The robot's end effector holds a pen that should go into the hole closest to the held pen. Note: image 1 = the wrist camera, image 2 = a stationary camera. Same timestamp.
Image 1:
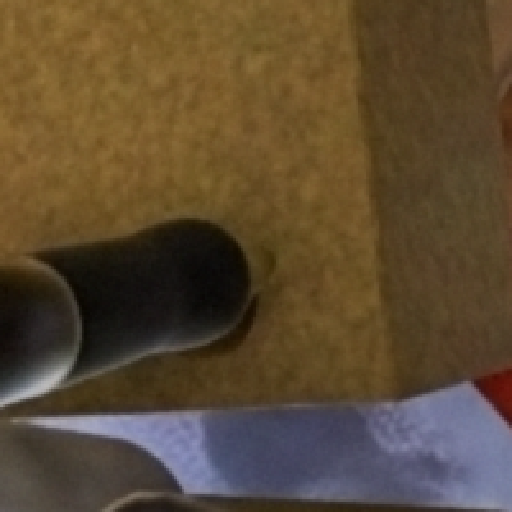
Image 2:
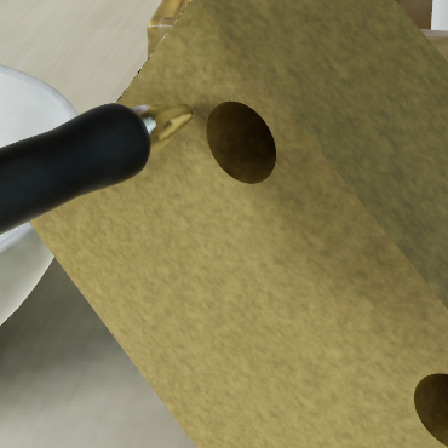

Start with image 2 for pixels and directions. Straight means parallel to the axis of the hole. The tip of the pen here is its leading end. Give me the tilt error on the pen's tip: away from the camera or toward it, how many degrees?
Away from the camera, 2°
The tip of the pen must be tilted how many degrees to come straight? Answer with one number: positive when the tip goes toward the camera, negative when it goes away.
+2°
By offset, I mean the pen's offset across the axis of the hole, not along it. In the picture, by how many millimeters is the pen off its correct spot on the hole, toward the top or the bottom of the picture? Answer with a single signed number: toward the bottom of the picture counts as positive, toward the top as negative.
-8.5 mm
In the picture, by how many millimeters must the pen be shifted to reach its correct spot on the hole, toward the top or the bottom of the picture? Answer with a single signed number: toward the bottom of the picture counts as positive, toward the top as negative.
+8.5 mm
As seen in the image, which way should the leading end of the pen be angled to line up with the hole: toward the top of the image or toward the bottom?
top
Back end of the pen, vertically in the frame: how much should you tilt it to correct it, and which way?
4°, down
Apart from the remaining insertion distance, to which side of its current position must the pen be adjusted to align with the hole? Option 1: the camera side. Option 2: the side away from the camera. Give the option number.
1
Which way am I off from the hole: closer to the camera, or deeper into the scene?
Deeper into the scene.
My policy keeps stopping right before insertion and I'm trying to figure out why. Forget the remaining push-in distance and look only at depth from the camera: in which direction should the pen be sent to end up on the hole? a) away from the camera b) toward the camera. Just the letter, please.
b
